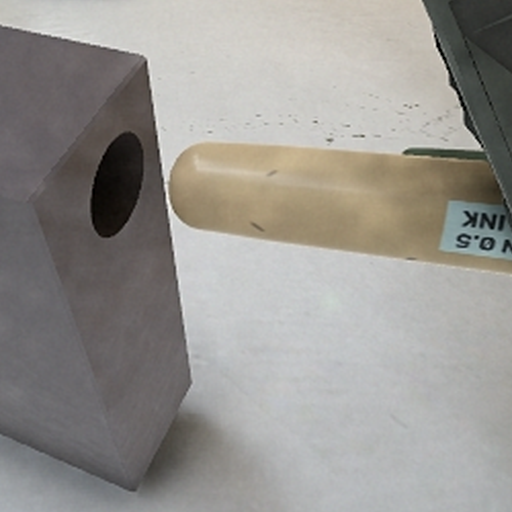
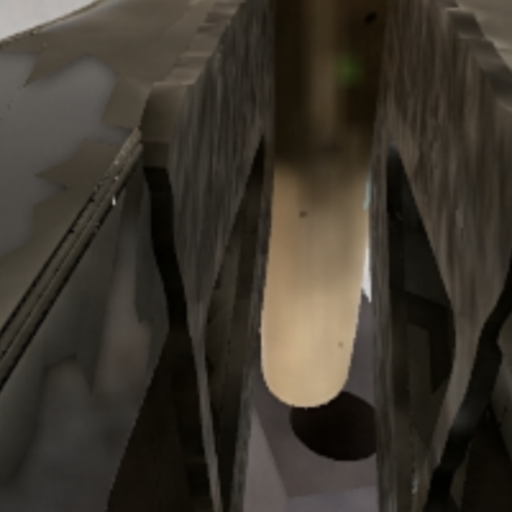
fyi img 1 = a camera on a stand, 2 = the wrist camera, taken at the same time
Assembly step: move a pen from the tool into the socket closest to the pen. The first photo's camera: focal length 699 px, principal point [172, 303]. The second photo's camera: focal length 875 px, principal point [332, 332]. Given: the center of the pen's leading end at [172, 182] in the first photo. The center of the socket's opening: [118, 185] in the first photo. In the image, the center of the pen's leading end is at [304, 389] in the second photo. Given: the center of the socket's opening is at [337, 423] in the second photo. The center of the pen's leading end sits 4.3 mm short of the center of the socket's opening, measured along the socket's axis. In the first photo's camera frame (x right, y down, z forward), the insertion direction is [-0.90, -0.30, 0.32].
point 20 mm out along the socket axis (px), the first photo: [283, 232]
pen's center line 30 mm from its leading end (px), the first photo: [435, 211]
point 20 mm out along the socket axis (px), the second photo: [378, 302]
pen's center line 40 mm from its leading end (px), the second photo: [323, 100]
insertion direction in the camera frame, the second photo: [-0.22, 0.74, 0.63]
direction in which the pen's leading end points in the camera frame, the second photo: [-0.07, 0.71, 0.71]
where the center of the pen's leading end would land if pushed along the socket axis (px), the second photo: [297, 413]
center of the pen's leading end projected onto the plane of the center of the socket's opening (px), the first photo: [140, 174]
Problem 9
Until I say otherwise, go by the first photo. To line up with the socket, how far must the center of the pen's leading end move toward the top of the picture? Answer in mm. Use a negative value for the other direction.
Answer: -2.0
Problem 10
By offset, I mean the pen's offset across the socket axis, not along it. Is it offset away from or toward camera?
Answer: Away
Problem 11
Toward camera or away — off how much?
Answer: 4.9 mm away from the camera.
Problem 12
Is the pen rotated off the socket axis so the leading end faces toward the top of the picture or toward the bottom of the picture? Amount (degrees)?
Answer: down, 9 degrees
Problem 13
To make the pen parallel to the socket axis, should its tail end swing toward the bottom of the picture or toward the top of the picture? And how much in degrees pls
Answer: down, 9 degrees
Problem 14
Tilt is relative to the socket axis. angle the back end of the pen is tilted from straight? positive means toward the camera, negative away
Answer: -6°
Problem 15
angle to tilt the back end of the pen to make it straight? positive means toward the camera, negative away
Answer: +6°
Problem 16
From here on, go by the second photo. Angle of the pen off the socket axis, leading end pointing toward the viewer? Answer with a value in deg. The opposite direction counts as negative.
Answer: -7
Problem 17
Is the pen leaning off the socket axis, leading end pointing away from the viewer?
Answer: yes
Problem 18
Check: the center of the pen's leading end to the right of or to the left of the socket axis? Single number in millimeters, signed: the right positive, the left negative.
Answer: -5.3
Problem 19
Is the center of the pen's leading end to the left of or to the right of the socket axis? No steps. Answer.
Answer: left
